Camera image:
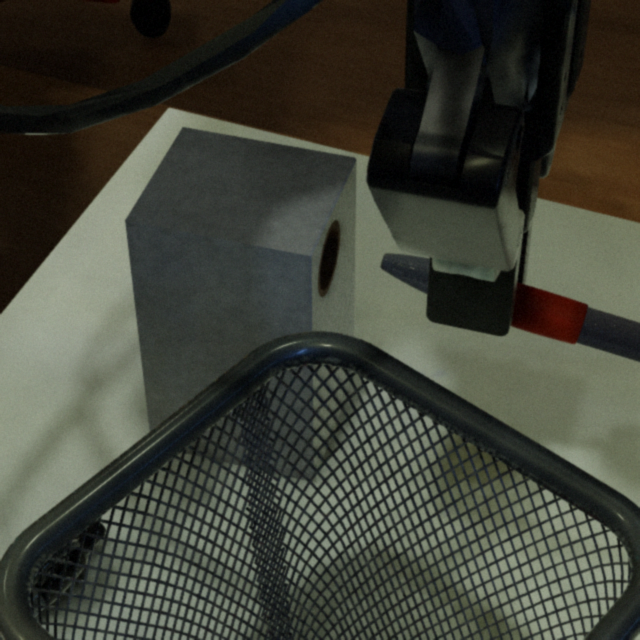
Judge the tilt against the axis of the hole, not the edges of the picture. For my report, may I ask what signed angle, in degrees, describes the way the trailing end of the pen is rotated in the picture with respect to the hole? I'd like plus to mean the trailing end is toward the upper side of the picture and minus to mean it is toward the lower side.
-7°
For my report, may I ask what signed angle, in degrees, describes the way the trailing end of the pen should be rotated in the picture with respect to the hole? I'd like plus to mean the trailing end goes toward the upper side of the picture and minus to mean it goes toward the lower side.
+7°
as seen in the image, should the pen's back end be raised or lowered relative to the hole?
it should be raised.
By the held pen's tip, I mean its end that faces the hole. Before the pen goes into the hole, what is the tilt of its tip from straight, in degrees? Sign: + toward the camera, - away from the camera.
+6°
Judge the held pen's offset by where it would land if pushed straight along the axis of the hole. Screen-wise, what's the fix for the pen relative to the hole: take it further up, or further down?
Take it further down on the screen.
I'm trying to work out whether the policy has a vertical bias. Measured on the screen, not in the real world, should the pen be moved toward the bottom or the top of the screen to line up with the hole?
Bottom
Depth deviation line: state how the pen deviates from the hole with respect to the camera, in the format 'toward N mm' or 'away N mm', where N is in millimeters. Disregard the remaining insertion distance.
away 5.6 mm
